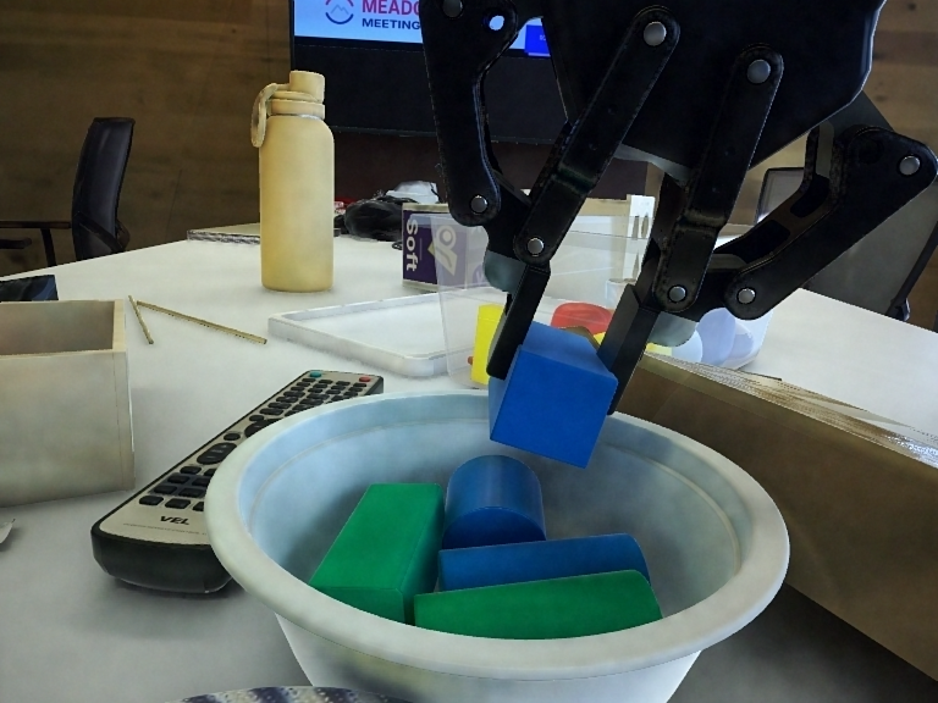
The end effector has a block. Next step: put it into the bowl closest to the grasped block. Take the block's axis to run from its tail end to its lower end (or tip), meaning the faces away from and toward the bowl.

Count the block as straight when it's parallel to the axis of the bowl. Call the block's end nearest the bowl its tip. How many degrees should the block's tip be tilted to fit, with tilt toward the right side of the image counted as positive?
14.2°

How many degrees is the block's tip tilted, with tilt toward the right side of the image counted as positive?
-14.2°

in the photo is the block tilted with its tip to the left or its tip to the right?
left

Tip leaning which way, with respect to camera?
Toward the camera.

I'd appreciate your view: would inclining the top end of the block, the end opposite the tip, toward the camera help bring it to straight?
Yes

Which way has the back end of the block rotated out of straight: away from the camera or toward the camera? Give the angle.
Away from the camera, 1.9°

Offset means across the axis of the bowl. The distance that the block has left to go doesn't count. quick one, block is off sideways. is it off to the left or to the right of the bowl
to the right

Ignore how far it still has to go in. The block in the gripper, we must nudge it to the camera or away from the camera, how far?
To the camera, 35.7 mm.

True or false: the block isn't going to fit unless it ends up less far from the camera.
True

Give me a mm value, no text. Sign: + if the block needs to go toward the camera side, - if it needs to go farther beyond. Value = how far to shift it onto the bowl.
35.7
